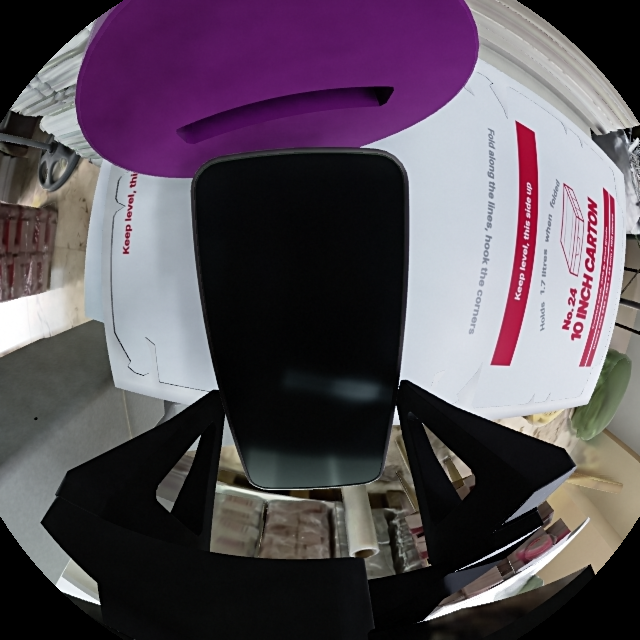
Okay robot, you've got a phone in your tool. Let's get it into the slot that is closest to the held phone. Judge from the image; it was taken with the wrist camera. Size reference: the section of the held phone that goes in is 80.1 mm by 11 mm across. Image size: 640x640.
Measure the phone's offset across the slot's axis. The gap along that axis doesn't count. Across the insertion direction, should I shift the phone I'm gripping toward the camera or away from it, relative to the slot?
I should shift it away from the camera.
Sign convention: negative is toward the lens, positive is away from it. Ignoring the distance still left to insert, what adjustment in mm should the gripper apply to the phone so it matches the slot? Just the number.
1.7
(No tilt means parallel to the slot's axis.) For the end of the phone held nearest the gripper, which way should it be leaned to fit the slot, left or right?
right
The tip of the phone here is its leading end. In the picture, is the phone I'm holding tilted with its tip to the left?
No
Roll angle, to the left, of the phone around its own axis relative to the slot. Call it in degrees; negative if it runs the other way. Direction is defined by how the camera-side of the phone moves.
1
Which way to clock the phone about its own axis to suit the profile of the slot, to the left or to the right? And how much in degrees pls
1° right
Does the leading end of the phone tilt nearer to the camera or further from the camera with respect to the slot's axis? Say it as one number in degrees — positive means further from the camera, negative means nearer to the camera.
-4
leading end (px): (297, 150)
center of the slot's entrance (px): (285, 106)
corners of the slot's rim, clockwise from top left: (173, 130), (396, 86), (384, 106), (189, 145)
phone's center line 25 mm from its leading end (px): (299, 215)
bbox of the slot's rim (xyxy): [173, 86, 396, 145]
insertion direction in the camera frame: [-0.22, -0.94, -0.25]
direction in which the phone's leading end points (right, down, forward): [-0.03, -0.94, -0.33]
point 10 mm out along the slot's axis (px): (290, 126)
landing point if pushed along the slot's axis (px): (286, 104)
